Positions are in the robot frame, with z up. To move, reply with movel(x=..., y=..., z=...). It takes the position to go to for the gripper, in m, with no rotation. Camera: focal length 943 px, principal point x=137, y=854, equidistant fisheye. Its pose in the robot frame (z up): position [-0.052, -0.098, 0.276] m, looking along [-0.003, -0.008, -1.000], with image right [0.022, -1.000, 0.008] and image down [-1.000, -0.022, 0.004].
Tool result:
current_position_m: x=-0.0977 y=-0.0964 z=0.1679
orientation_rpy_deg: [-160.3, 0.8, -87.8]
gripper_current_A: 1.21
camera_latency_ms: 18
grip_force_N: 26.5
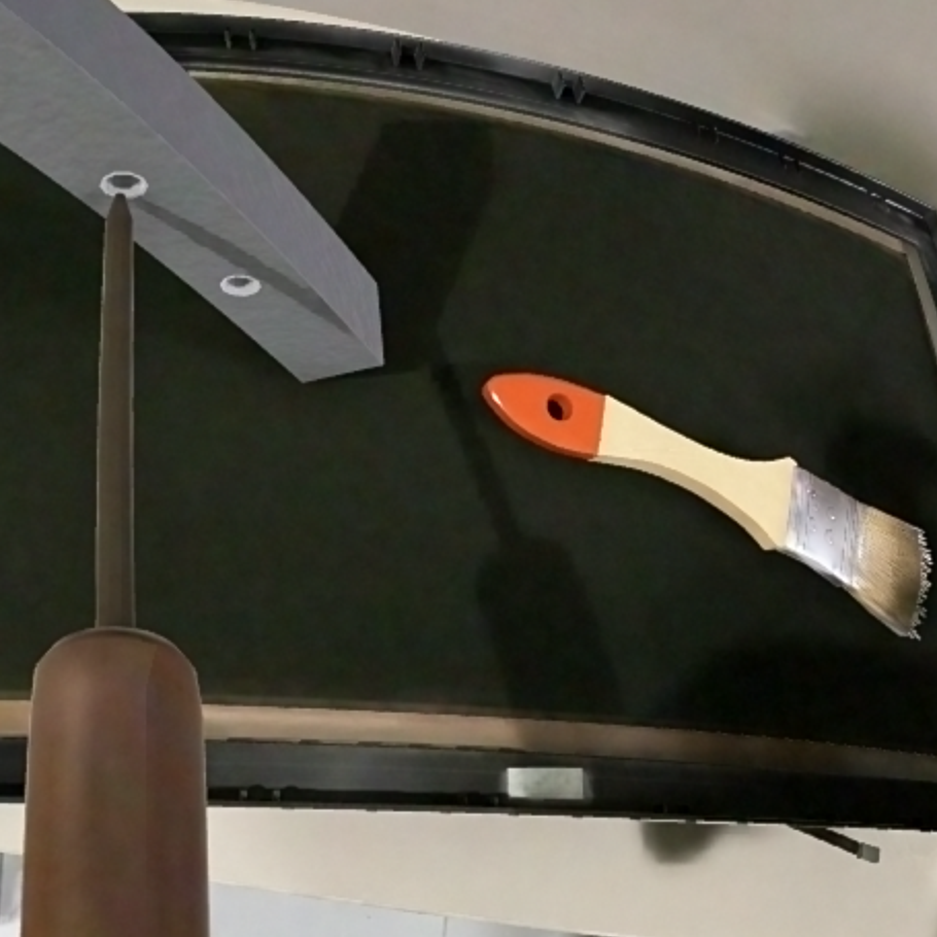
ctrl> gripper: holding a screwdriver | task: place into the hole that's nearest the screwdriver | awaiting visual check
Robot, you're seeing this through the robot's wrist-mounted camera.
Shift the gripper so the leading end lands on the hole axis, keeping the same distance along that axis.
movel(x=-0.0977, y=-0.0972, z=0.1694)
